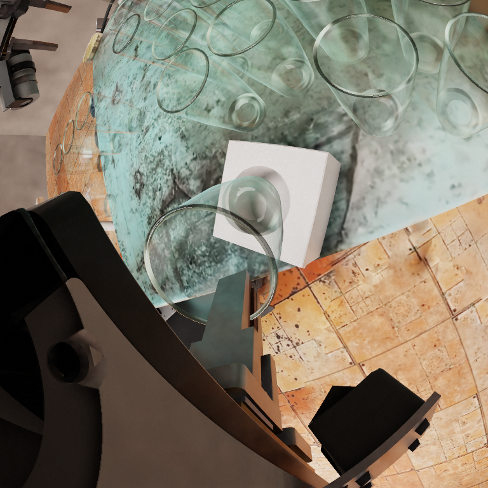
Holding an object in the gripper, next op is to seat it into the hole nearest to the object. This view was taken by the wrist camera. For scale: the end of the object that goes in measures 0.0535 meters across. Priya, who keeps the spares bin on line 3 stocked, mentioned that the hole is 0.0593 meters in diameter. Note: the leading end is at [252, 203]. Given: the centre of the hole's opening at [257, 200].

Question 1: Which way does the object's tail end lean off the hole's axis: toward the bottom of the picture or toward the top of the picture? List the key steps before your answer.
Leading end at [252, 203]
50 mm back along its center line: [237, 225]
If it were straight, that would be at [212, 202]
The difference has a component of 21.6 px toward the bottom of the picture
At about 1.6 px/mm, that's 21.6 / 1.6 = 13.5 mm
Its tail end leans asin(13.5 / 50) = 16° that way, so its leading end points toward the top of the picture
Answer: Down
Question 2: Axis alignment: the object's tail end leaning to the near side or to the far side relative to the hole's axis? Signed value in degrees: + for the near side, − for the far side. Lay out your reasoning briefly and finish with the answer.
Leading end at [252, 203]
50 mm back along its center line: [237, 225]
If it were straight, that would be at [212, 202]
The difference has a component of 21.1 px to the near side
At about 1.29 px/mm, that's 21.1 / 1.29 = 16.4 mm
Its tail end leans asin(16.4 / 50) = 19° that way, so its leading end points to the far side
Answer: +19
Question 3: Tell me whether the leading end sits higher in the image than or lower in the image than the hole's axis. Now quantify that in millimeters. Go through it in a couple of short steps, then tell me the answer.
Leading end at [252, 203], hole at [257, 200]
Gap along the axis ≈ 10.7 mm
Pushed straight in, it lands at [259, 203]
Its miss has a component of 2.7 px toward the bottom of the picture
Scale that way ≈ 1.19 px/mm
Offset = 2.7 / 1.19 = 2.3 mm
Answer: Lower, 2.3 mm
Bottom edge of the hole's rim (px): [255, 235]
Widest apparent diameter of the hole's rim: 70 px
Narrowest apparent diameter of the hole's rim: 61 px
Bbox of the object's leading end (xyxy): [225, 175, 280, 229]
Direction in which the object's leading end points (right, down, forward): [0.22, -0.42, 0.88]
